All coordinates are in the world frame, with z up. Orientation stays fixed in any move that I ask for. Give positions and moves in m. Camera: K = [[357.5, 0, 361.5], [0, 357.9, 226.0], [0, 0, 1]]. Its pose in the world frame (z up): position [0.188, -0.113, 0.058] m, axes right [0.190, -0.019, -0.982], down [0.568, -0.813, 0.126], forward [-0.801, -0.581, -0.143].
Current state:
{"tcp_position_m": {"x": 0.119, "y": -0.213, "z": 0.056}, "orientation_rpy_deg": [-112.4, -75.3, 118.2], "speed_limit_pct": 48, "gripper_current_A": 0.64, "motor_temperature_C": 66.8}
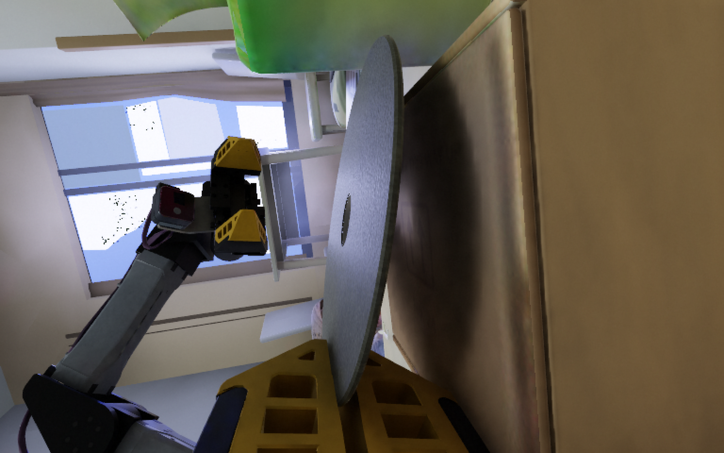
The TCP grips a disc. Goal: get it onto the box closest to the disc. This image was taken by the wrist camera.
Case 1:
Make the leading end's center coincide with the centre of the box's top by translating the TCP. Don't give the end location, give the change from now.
{"x": 0.013, "y": -0.008, "z": -0.016}
